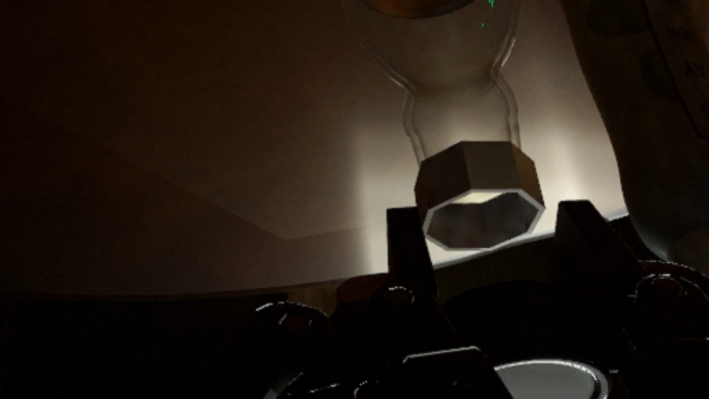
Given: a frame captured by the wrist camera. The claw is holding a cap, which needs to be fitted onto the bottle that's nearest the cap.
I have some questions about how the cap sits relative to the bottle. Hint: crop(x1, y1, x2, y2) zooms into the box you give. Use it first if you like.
crop(300, 19, 680, 399)
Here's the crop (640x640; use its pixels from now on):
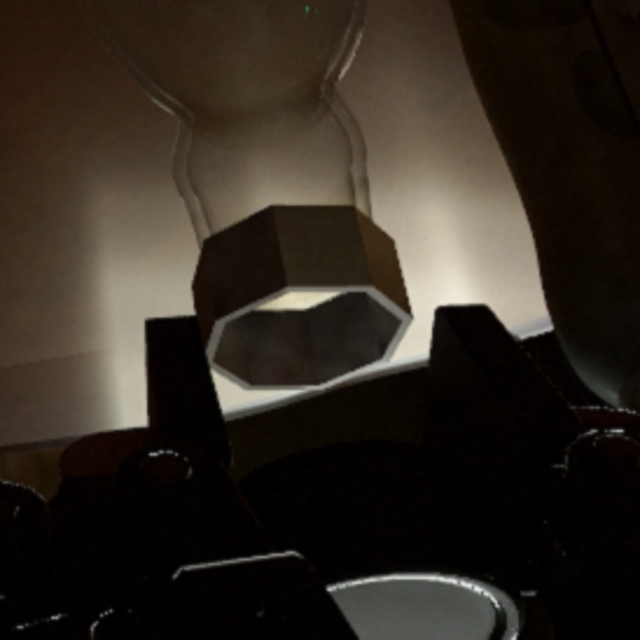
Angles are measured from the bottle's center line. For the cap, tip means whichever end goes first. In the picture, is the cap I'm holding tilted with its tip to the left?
Yes
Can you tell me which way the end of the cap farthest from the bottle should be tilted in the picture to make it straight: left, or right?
Left
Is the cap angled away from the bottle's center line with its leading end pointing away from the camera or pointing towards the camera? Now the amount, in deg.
Away, 8°
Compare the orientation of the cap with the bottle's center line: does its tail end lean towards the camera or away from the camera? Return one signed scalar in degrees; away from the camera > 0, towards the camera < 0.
-8
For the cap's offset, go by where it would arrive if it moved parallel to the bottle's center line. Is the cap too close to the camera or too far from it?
Too close
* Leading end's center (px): (341, 517)
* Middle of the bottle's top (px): (306, 341)
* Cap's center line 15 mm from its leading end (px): (366, 628)
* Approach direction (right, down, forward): [-0.07, -0.84, 0.55]
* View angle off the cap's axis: 60°
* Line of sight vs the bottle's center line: 60°
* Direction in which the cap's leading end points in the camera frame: [-0.06, -0.75, 0.66]
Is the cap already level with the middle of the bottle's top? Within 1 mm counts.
No
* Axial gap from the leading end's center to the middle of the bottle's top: 30 mm
